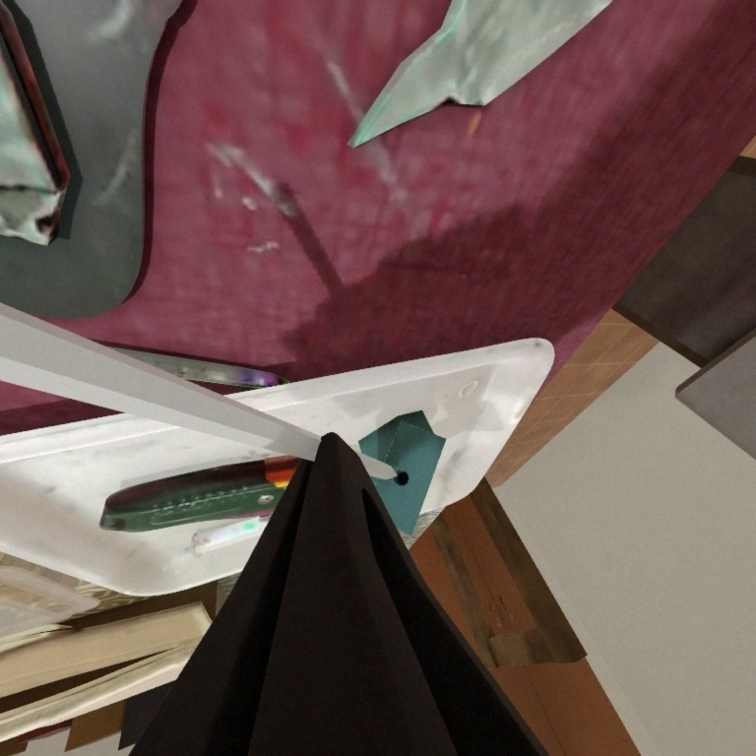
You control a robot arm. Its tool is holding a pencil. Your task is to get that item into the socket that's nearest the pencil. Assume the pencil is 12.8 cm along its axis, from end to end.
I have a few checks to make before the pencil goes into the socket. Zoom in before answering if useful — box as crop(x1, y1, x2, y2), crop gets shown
crop(340, 440, 440, 540)
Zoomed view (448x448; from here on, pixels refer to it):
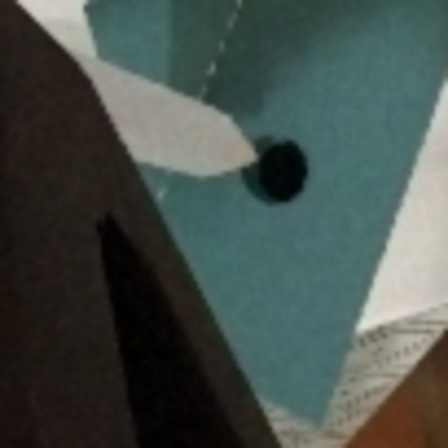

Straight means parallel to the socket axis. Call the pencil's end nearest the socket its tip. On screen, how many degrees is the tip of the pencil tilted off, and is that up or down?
4°, down

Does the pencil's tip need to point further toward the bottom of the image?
No

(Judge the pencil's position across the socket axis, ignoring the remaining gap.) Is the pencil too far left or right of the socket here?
left

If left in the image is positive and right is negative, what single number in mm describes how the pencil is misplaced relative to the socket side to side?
+2 mm

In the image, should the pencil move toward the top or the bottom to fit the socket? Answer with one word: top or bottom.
bottom

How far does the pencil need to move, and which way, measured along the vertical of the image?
1 mm toward the bottom

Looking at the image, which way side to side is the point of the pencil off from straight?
Right

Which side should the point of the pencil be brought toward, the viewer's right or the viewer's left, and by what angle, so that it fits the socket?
The viewer's left, 11°

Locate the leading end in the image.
[251, 156]

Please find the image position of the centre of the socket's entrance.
[274, 169]

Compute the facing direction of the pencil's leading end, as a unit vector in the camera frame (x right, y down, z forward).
[0.33, 0.38, 0.86]

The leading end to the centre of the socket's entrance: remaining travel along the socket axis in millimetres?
Can't tell exactly when looking along the axis: probably 0 to 8 mm. A look from the side would help.

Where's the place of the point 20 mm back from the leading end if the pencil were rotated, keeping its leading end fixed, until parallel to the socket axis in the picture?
[230, 149]

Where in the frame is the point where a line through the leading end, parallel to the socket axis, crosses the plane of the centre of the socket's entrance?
[254, 157]
